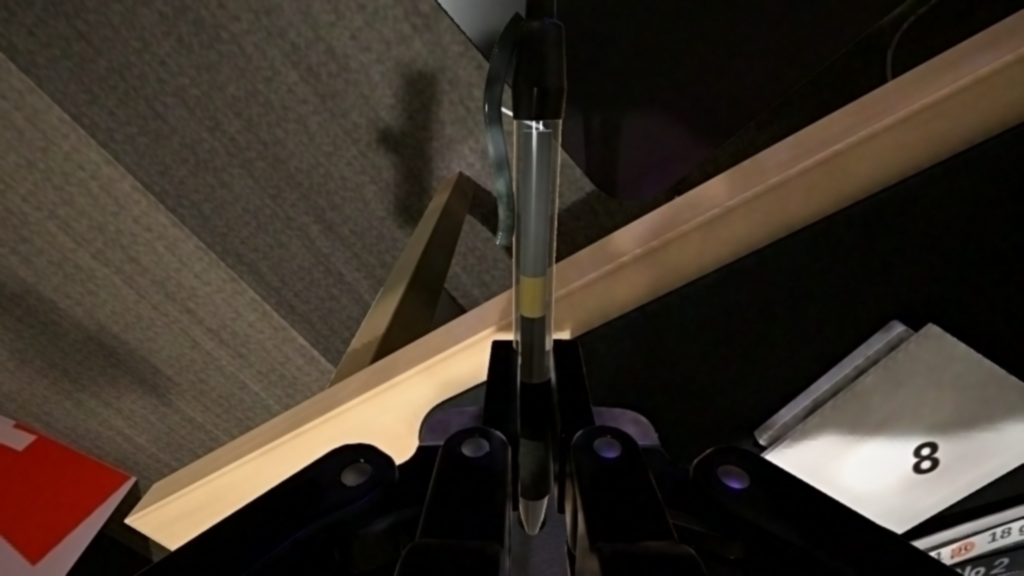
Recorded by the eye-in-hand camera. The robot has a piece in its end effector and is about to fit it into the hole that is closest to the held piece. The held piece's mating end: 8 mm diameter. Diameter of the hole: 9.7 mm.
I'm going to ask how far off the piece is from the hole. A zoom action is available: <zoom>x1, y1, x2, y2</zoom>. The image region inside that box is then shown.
<zoom>400, 396, 580, 576</zoom>
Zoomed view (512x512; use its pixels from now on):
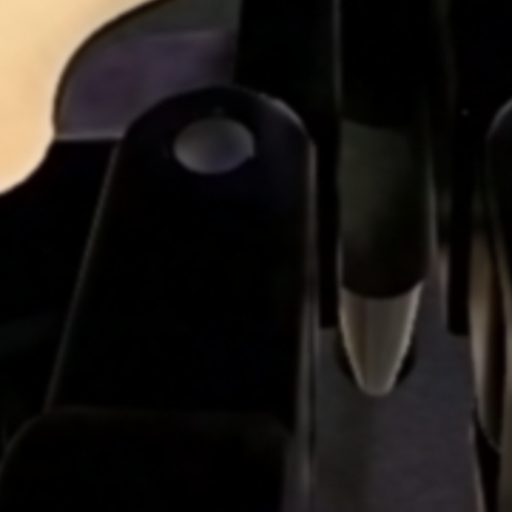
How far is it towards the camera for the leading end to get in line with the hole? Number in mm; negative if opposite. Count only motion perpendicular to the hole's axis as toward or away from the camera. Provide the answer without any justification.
-8
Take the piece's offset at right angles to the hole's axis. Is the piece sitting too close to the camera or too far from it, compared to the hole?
Too close
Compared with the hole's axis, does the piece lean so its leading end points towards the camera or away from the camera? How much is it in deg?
towards, 7.7°
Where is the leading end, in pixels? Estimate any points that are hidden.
[375, 380]
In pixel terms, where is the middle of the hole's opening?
[375, 347]
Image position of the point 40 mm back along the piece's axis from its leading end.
[380, 72]
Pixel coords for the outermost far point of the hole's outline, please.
[376, 308]
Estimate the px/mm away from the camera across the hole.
8.2
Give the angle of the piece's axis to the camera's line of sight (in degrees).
40.1°
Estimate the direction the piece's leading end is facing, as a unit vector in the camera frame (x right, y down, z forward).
[0.01, 0.93, 0.37]
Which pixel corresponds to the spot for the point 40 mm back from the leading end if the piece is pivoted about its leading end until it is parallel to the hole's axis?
[381, 113]
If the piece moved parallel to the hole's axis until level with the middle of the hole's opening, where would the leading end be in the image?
[375, 420]
